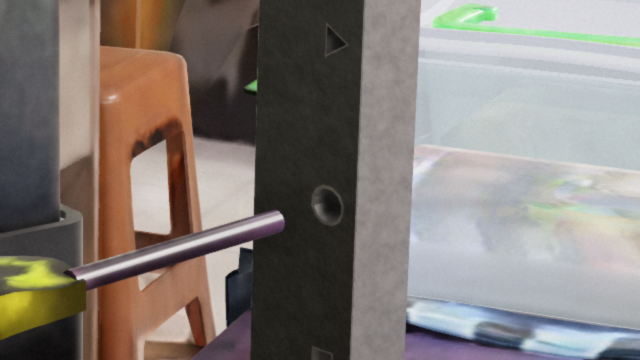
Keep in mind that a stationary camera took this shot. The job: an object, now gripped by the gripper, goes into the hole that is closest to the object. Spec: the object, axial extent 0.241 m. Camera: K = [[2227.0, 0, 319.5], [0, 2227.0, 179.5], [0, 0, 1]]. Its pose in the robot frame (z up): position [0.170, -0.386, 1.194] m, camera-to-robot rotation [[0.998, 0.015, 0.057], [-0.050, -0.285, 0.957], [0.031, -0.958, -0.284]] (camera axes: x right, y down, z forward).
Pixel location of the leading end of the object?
(276, 221)
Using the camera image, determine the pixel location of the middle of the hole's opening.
(327, 205)
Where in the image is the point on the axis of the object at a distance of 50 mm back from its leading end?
(171, 255)
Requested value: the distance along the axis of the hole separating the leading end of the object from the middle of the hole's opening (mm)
18.2 mm
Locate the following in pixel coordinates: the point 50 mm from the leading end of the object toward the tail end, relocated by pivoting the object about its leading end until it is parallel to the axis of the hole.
(170, 253)
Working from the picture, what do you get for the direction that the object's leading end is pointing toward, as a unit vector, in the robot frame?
[0.69, 0.72, 0.01]
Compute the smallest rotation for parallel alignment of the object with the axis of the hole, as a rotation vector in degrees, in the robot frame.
[0, 0, -1]
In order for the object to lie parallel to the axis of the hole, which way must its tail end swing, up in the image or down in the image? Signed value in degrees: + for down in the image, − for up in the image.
-1
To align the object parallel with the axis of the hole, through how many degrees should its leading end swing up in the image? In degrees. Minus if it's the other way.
-1
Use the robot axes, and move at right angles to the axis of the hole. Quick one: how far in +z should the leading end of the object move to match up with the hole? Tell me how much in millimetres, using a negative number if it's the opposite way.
3.2
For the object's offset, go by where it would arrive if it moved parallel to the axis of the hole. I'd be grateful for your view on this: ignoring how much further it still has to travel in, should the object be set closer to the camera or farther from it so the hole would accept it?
closer
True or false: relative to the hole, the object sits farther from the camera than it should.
True
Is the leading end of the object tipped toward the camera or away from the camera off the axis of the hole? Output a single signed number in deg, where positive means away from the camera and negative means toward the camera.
0
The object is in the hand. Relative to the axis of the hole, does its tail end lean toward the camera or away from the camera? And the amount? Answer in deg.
0°
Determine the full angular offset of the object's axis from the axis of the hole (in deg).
1°
